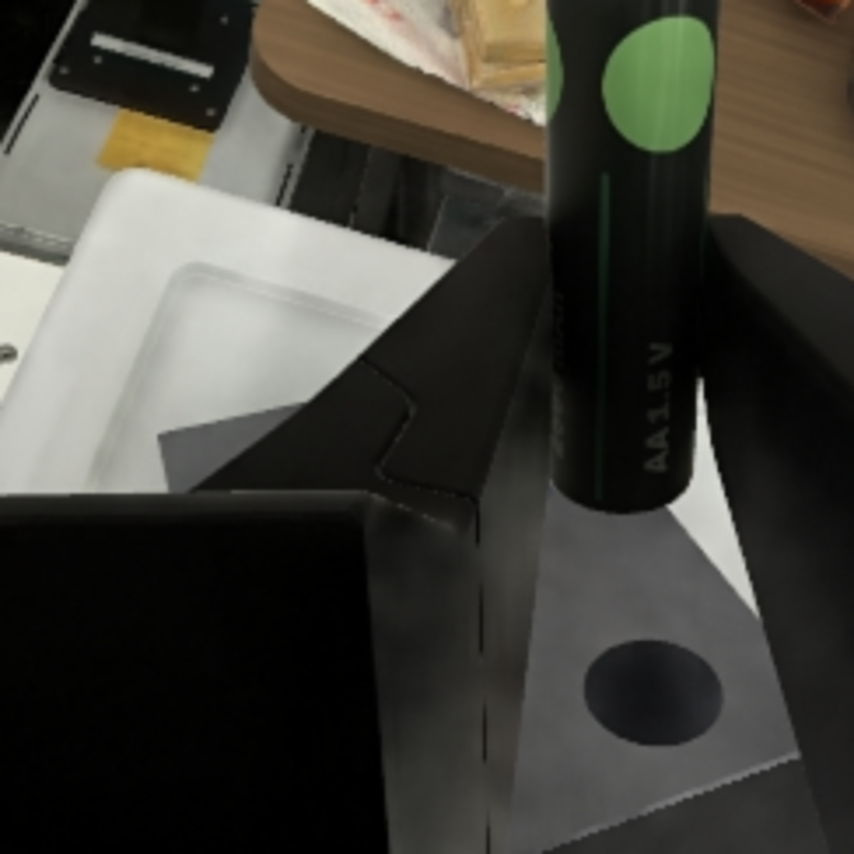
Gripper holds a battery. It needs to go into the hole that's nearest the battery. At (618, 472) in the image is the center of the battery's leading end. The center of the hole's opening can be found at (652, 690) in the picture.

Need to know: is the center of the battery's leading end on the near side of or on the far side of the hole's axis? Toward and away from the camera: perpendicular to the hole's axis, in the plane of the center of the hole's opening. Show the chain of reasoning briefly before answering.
Leading end at (618, 472), hole at (652, 690)
Gap along the axis ≈ 30.4 mm
Pushed straight in, it lands at (613, 713)
Its miss has a component of 26.4 px to the near side
Scale that way ≈ 7.29 px/mm
Offset = 26.4 / 7.29 = 3.6 mm
=> Near side
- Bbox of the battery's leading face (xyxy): [544, 430, 693, 519]
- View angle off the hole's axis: 45 degrees
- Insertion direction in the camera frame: [0.01, 0.93, 0.37]
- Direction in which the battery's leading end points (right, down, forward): [0.01, 0.93, 0.37]
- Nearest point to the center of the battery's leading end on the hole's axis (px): (662, 452)
